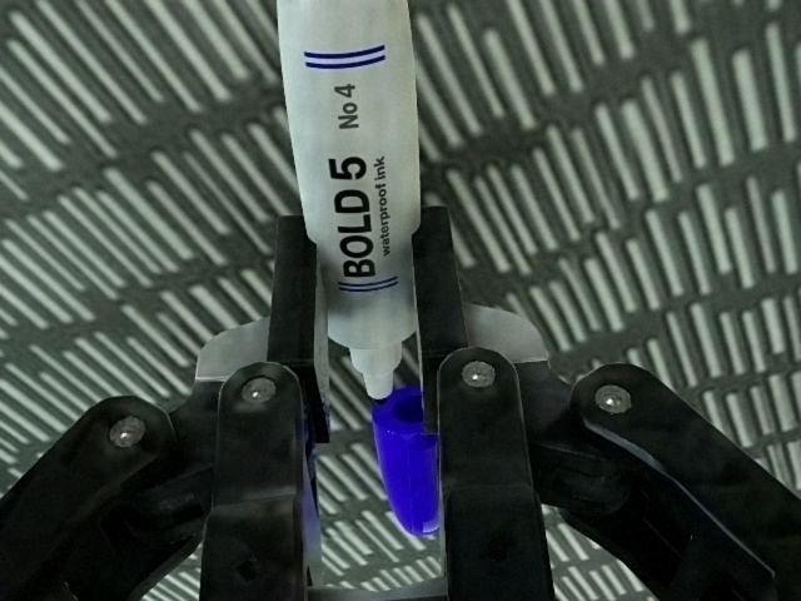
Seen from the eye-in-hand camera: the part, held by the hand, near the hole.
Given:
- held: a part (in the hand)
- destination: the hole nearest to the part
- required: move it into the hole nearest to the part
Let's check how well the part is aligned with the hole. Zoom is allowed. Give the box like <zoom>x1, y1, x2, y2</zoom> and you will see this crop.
<zoom>300, 270, 510, 480</zoom>
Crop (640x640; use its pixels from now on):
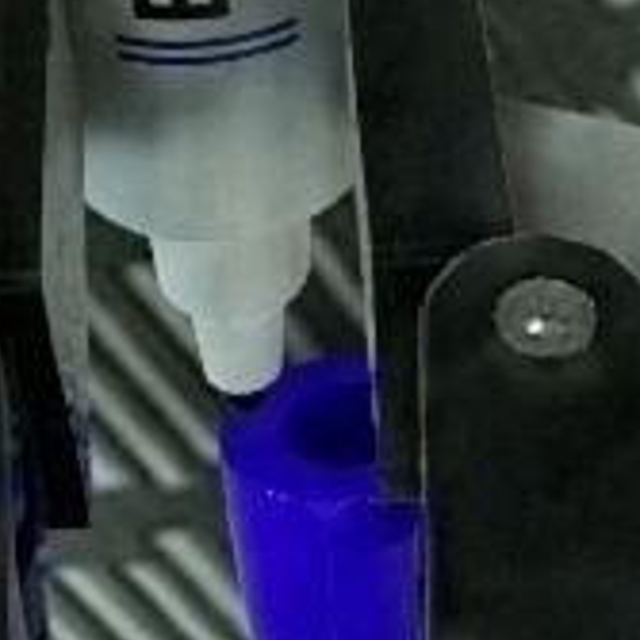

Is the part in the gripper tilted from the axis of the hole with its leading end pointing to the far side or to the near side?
Far side

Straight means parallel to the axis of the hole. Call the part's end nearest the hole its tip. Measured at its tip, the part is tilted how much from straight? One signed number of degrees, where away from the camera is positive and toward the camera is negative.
+13.5°

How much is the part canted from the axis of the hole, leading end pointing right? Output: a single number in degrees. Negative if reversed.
-0.7

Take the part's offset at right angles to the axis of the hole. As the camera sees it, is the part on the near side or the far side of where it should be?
the near side

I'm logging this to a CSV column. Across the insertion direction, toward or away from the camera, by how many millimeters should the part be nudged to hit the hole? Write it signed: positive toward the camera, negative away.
-1

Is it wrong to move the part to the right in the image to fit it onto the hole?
No
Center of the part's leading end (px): (248, 413)
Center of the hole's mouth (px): (355, 425)
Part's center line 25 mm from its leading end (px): (231, 253)
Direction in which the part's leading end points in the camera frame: [0.03, 0.57, 0.82]
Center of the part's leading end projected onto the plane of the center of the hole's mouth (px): (251, 445)
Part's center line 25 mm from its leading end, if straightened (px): (222, 191)
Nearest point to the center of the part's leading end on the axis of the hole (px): (352, 393)
